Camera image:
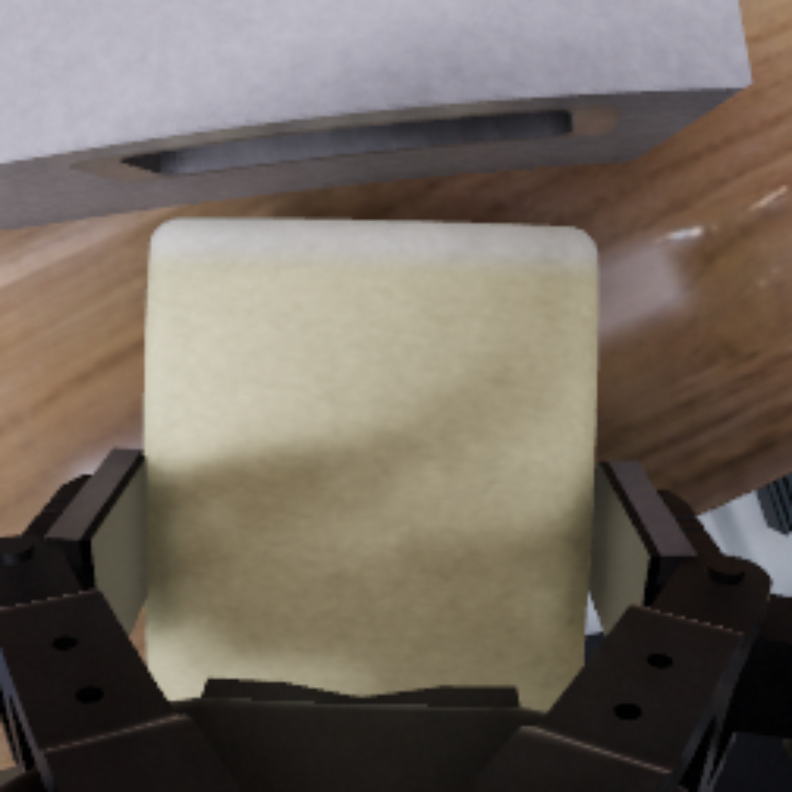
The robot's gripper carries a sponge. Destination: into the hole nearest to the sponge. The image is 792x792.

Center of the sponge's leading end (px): (383, 225)
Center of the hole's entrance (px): (355, 141)
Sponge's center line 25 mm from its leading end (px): (379, 376)
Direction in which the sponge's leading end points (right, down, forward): [0.02, -1.00, 0.02]
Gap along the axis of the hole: 14.7 mm
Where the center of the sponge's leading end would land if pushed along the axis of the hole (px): (374, 138)

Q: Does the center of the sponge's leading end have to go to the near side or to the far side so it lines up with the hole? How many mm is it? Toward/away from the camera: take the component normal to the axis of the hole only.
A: Hard to tell from this view: probably between 6.0 mm to the near side and 6.0 mm to the far side. A closer look or another angle would help.

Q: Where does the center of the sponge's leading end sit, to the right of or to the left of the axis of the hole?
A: Right

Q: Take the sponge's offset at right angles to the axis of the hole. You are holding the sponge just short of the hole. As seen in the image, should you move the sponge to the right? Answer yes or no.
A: No

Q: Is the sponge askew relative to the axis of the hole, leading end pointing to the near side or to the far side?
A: Far side

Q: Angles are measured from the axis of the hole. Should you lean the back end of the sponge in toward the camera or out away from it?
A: away

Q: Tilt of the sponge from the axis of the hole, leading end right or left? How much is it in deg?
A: 7.3 degrees right
